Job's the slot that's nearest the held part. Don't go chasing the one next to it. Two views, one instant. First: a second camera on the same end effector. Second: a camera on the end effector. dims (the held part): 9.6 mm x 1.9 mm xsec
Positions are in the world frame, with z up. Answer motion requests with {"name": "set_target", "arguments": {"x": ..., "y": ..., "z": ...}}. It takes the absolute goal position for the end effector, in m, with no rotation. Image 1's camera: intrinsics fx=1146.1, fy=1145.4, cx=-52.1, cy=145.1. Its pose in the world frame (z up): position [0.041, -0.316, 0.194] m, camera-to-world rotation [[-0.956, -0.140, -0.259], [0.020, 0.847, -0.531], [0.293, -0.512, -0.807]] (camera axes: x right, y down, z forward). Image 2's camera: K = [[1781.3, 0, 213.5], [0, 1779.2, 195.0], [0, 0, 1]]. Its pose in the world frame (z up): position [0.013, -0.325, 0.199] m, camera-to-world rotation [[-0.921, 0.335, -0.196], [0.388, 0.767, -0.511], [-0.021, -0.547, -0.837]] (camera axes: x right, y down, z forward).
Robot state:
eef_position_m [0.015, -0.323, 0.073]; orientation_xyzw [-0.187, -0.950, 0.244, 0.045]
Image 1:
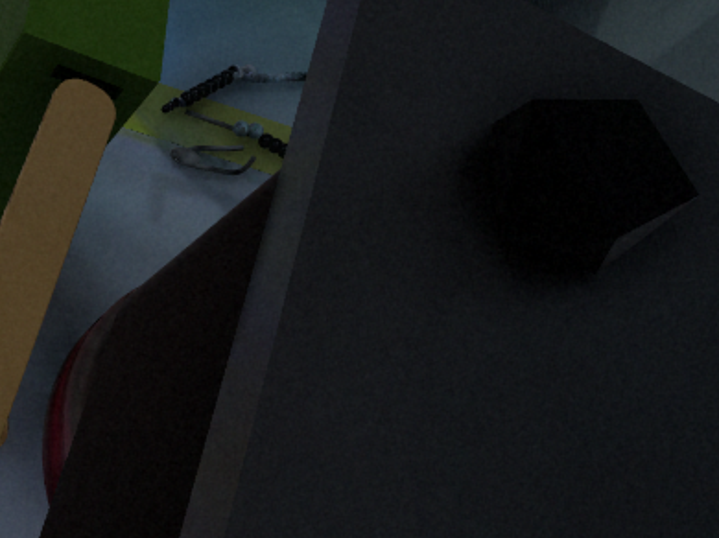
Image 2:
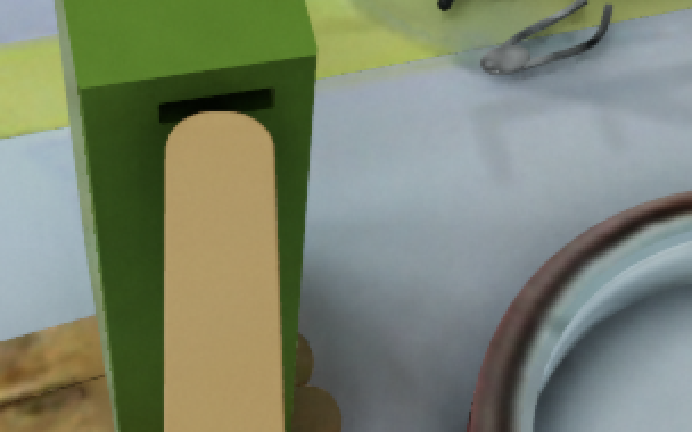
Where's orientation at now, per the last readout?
[-0.187, -0.950, 0.244, 0.045]
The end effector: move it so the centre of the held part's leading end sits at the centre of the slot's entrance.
{"name": "set_target", "arguments": {"x": 0.014, "y": -0.327, "z": 0.069}}
